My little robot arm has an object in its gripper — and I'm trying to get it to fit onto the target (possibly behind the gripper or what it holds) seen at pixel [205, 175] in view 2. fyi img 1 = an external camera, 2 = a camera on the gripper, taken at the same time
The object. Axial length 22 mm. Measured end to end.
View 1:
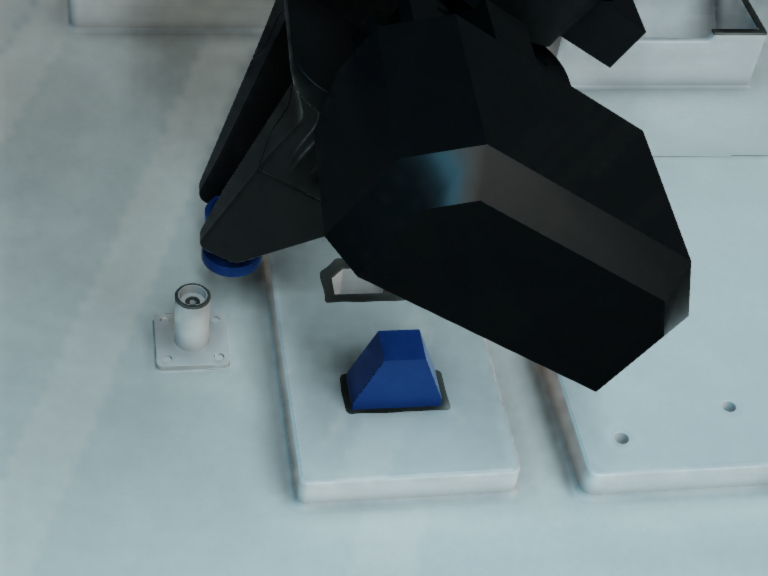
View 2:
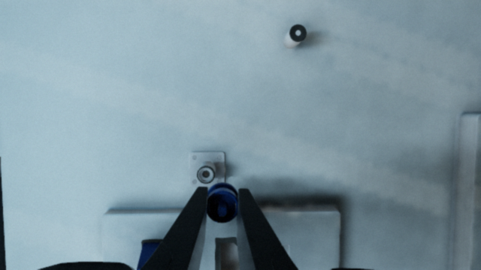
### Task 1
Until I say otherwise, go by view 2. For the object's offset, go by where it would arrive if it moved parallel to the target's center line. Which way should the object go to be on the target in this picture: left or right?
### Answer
left

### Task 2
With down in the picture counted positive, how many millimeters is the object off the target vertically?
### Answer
10 mm

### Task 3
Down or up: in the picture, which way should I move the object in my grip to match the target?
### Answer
up

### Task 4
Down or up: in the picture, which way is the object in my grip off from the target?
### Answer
down
